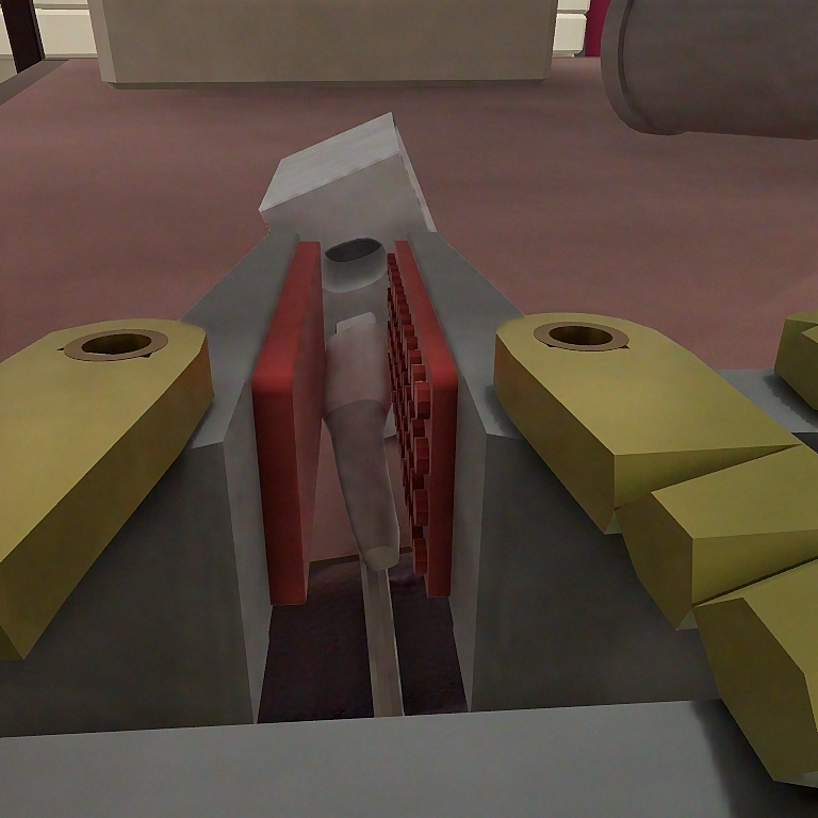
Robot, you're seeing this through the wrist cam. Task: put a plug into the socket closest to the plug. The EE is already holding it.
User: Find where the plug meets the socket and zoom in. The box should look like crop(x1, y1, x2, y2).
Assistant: crop(140, 150, 470, 480)
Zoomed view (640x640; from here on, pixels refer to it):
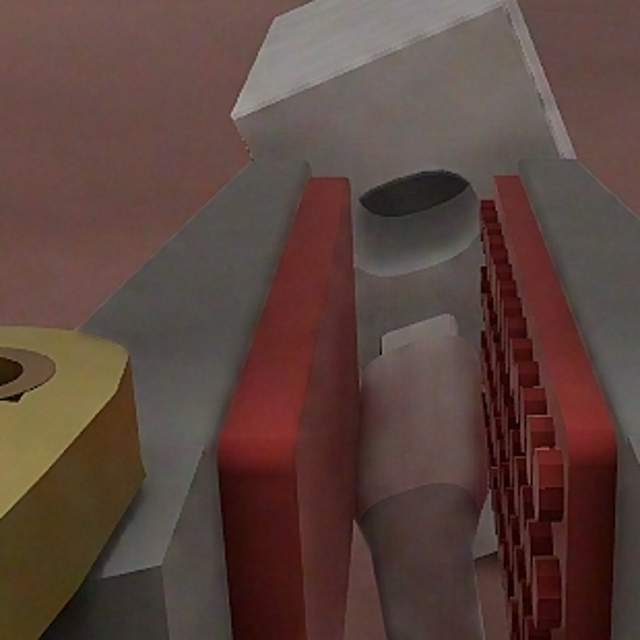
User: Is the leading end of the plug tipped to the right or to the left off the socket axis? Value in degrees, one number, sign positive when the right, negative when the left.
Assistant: -2
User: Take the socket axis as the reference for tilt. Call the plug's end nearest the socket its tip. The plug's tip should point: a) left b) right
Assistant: b
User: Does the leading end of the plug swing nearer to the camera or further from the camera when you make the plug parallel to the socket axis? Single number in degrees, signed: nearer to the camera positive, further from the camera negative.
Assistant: -5
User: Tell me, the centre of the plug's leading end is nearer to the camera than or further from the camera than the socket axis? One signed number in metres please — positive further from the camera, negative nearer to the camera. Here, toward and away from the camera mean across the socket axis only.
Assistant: 0.006
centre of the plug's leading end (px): [418, 329]
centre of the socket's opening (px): [411, 224]
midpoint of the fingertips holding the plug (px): [418, 319]
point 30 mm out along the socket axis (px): [406, 366]
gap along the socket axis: 0.011 m
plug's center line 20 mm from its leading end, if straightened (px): [416, 439]
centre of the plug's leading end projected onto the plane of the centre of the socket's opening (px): [419, 281]
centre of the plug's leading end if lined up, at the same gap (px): [409, 269]
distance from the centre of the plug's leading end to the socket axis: 0.006 m
